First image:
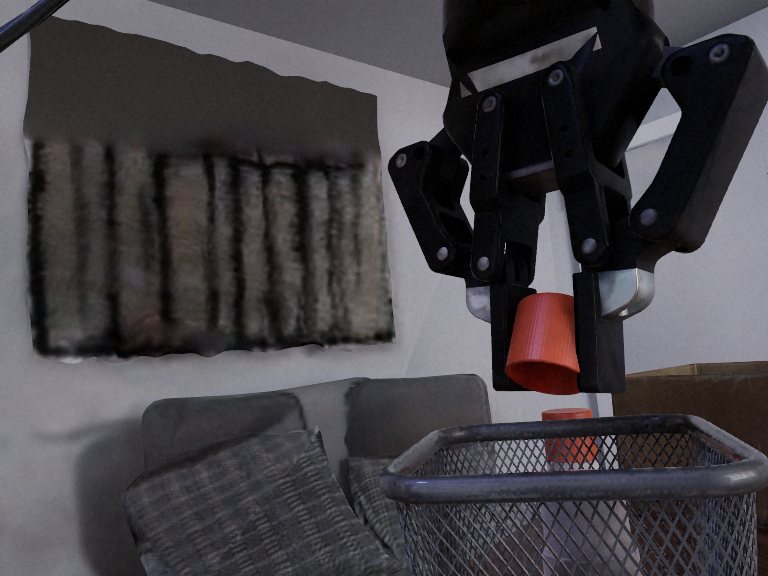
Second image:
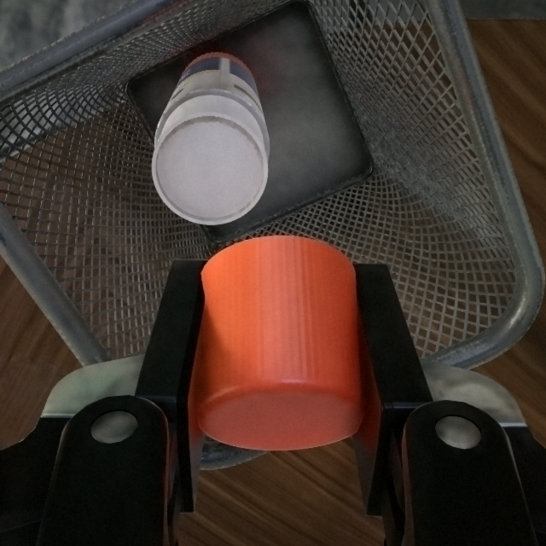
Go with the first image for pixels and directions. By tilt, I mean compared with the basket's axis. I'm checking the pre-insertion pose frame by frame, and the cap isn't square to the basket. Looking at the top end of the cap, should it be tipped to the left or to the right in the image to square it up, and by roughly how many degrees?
To the left, about 13°
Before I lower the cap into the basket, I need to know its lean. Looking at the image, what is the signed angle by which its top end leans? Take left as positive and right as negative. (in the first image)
-13°
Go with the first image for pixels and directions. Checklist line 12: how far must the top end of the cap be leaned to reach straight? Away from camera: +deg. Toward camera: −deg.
-27°
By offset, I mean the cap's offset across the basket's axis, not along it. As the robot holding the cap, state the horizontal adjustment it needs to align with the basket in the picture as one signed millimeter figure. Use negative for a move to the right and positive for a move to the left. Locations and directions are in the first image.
-1 mm
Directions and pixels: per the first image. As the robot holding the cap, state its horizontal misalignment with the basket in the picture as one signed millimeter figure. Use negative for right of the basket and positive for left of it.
+1 mm
